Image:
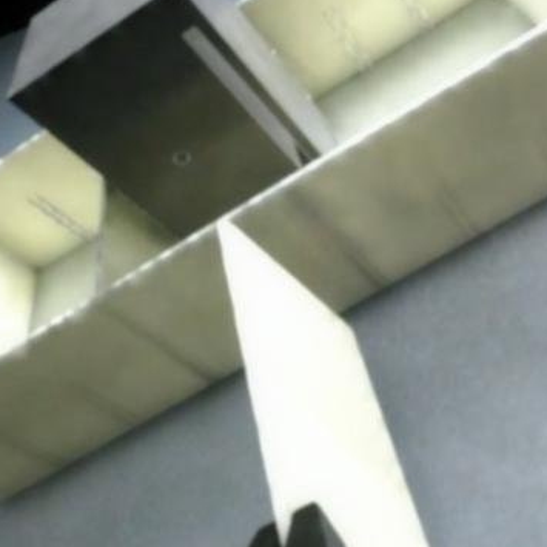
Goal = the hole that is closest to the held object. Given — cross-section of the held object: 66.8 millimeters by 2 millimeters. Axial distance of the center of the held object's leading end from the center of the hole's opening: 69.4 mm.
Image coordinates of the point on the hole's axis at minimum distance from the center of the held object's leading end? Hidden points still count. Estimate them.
(303, 275)
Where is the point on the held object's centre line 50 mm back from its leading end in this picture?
(362, 519)
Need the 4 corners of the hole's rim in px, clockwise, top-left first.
(189, 43), (202, 35), (314, 164), (303, 171)
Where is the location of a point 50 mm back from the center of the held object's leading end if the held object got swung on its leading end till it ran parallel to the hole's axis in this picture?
(352, 512)
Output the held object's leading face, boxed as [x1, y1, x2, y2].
[216, 218, 350, 330]
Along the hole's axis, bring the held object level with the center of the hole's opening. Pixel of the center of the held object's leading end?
(249, 115)
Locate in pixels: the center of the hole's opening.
(257, 109)
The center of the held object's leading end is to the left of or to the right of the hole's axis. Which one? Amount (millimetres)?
Left, 3 mm
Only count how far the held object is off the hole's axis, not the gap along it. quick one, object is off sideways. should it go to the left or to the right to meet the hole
to the right
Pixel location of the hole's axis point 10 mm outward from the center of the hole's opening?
(262, 127)
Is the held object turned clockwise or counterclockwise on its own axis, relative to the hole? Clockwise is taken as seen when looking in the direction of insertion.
Clockwise
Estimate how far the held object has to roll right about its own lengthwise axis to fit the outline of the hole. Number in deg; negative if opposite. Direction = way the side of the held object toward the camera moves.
-2
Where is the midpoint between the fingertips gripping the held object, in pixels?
(304, 542)
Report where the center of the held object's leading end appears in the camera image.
(293, 282)
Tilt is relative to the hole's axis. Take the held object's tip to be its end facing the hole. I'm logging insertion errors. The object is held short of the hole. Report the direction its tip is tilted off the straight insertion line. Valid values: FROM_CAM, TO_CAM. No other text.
TO_CAM
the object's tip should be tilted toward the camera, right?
no
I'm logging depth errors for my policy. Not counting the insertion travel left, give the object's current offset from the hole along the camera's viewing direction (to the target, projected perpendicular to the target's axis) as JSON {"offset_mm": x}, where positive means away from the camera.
{"offset_mm": 2}
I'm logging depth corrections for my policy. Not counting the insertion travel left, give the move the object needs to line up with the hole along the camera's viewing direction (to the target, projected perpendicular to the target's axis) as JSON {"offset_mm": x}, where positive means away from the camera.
{"offset_mm": -2}
